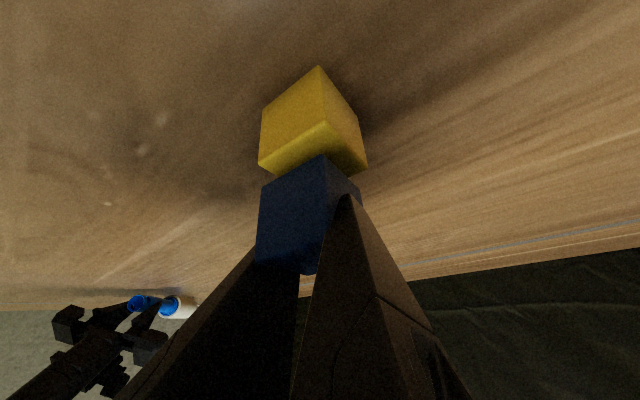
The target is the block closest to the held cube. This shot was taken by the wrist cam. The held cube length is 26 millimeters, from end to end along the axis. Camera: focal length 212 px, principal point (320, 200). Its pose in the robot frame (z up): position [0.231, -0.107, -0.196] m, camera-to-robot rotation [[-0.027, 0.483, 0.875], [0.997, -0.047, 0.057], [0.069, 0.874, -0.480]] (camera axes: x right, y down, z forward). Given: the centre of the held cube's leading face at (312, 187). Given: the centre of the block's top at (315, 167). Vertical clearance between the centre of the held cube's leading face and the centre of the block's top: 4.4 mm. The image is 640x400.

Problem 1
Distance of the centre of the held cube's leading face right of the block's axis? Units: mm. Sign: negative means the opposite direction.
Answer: -1.6
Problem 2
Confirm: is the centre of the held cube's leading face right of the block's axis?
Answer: no
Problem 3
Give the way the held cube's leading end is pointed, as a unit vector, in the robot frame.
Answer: [0.06, 0.01, -1.00]
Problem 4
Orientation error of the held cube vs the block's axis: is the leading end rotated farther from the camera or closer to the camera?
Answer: farther
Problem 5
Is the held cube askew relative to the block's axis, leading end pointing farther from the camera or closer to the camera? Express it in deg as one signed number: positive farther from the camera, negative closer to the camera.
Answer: +3
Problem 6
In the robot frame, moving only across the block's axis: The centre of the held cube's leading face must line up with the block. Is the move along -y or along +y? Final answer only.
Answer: +y
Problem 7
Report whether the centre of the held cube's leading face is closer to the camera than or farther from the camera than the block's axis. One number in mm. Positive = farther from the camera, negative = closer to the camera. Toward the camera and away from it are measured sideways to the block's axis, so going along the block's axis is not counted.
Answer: +5.5
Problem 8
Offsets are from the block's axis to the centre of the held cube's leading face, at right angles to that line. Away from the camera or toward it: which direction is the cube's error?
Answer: Away from the camera.
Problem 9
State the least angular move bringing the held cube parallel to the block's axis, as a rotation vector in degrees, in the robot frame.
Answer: [0, 3, 0]
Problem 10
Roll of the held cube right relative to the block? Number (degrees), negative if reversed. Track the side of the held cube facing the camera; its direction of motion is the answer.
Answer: 0
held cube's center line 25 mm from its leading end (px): (315, 259)
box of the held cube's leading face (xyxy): [260, 151, 360, 212]
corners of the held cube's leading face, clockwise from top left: (260, 186), (321, 151), (360, 188), (305, 212)
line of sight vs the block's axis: 53°
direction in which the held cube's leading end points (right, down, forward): [-0.06, -0.84, 0.53]
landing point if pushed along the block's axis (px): (311, 177)
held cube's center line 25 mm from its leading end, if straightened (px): (316, 260)
